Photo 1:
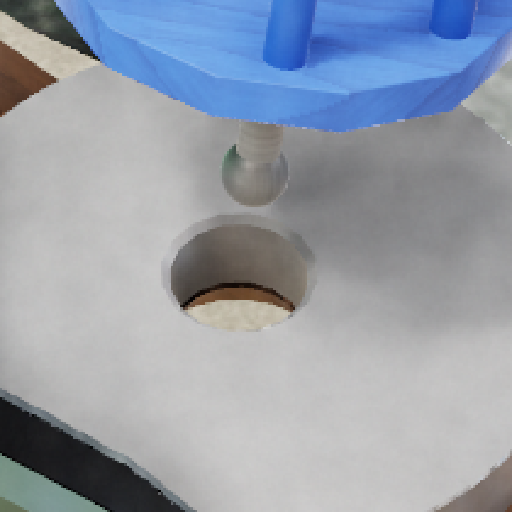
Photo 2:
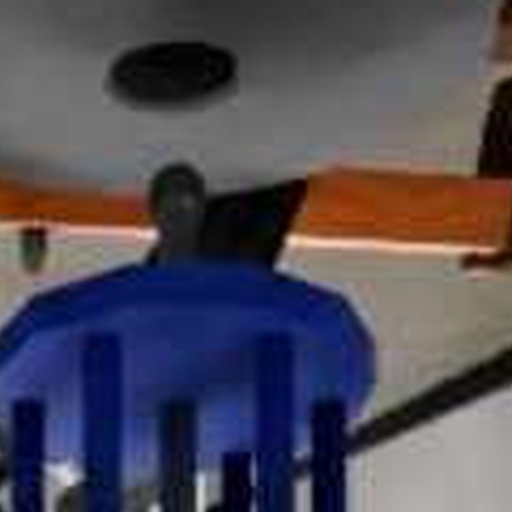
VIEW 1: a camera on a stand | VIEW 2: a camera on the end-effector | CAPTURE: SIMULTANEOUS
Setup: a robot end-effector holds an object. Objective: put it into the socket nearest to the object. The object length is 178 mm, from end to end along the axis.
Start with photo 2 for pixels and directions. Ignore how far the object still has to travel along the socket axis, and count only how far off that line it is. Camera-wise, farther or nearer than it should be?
Nearer
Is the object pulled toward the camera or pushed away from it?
pulled
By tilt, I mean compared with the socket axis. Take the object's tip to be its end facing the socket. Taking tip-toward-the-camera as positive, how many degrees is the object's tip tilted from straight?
-13.5 degrees
